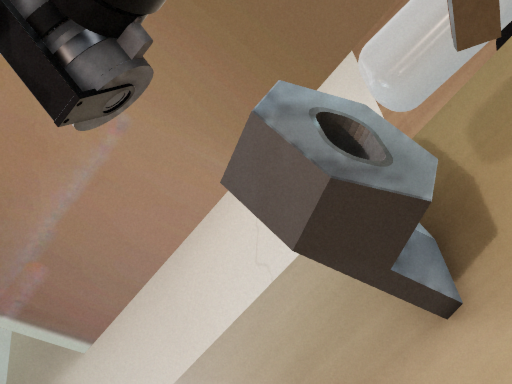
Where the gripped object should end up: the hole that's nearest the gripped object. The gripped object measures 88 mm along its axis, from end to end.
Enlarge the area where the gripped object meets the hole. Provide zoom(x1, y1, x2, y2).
zoom(230, 0, 510, 280)
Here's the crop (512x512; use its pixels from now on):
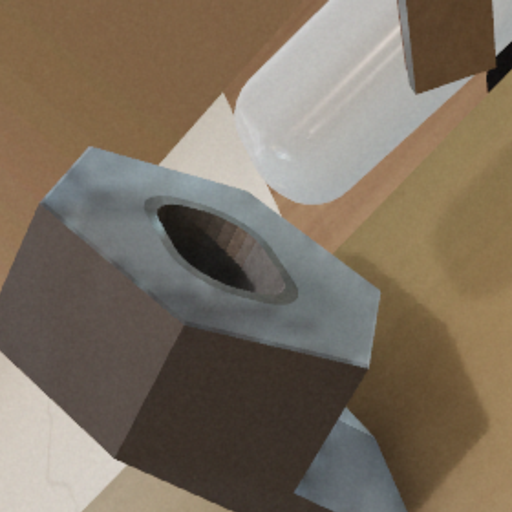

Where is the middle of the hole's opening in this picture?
[220, 248]

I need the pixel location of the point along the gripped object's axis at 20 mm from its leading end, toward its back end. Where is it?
[330, 104]

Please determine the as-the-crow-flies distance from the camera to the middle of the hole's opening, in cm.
32.5 cm

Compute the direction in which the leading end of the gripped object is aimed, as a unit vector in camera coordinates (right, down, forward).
[-0.66, 0.64, 0.39]

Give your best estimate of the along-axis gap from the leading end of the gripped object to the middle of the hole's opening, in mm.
20.8 mm

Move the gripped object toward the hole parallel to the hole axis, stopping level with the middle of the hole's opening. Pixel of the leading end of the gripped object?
[220, 248]

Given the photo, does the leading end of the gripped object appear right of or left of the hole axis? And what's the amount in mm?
Right, 0.1 mm

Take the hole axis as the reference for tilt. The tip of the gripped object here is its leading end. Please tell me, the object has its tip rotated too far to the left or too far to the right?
Too far to the left.

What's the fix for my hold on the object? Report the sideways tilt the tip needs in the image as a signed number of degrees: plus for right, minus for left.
19°
